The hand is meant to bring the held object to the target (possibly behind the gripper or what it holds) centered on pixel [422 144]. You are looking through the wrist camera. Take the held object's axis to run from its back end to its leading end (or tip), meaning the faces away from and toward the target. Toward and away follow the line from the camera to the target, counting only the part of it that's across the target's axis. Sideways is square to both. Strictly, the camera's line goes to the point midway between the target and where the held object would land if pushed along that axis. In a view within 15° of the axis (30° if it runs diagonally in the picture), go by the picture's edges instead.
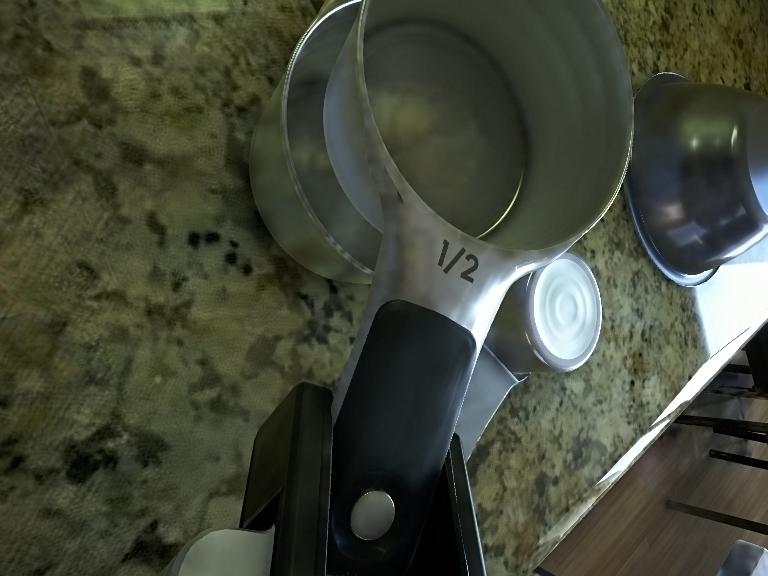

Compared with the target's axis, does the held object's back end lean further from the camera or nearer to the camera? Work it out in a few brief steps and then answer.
If it were straight, the held object would be seen about 43° from end-on
It's seen about 35° from end-on
Its back end leans 43 - 35 = 8° nearer to the camera, so its leading end points further from the camera
Answer: Nearer
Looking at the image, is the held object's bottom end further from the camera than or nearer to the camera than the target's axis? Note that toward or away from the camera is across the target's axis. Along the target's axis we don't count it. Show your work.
Leading end at (434, 137), target at (422, 144)
Gap along the axis ≈ 7.3 mm
Pushed straight in, it lands at (418, 145)
Its miss has a component of 3.7 px nearer to the camera
Scale that way ≈ 2.61 px/mm
Offset = 3.7 / 2.61 = 1.4 mm
Answer: Nearer
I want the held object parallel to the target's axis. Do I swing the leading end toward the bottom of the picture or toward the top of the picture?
Up
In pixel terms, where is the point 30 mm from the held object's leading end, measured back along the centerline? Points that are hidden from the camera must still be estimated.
(501, 94)
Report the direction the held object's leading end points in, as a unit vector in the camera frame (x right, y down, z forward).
[-0.40, 0.03, 0.91]
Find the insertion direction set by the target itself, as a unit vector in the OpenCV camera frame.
[-0.53, 0.05, 0.85]
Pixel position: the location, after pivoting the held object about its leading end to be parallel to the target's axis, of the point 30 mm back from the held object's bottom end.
(516, 96)
